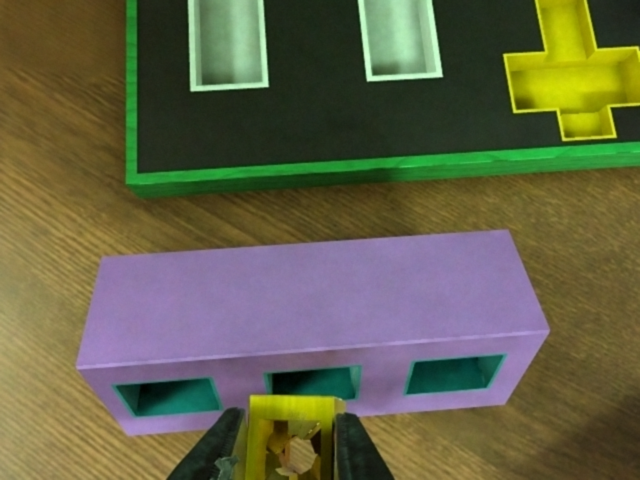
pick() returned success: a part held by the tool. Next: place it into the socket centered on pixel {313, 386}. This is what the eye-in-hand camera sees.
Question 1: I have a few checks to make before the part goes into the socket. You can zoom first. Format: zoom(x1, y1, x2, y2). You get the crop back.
zoom(140, 160, 460, 480)
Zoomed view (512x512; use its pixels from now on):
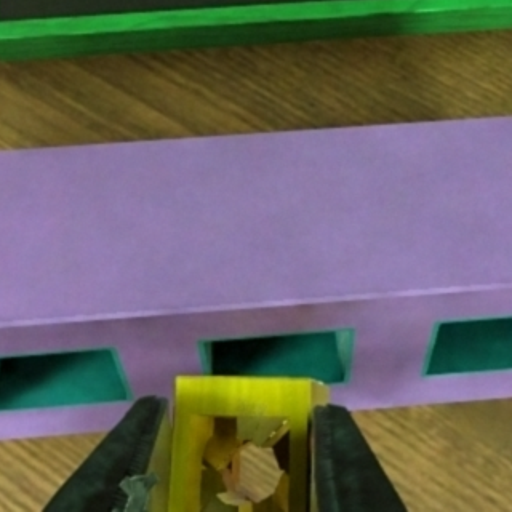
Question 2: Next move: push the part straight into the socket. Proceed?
Not yet. Tilt the part's back end 6° to the right and 21° nearer to the camera, pivoting on its leading end. Roll it 12° clockwise, as seen from its back end. Shift the part 3.0 mm to the right and 13.6 mm further from the camera. Then guide it straight in.
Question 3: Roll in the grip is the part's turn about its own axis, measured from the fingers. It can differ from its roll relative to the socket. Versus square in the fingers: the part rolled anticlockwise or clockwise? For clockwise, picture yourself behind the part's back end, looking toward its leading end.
Anticlockwise
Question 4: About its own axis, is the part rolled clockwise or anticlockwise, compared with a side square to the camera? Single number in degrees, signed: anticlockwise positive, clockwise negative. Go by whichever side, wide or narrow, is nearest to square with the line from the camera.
14
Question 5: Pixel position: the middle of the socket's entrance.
(277, 363)
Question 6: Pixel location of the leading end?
(255, 380)
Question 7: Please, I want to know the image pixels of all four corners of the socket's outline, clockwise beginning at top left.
(203, 341), (349, 330), (344, 382), (212, 392)
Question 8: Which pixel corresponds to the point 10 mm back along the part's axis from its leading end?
(252, 469)
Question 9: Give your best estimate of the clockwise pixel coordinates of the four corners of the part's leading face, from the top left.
(174, 375), (310, 377), (329, 384), (208, 383)
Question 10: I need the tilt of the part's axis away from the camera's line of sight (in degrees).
87°
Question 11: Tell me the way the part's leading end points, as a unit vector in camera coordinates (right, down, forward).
[0.03, -0.94, 0.34]
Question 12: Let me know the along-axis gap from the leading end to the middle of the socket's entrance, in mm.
8.3 mm
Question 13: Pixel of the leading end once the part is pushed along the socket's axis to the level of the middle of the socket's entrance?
(251, 318)
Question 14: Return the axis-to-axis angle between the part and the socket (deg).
21°
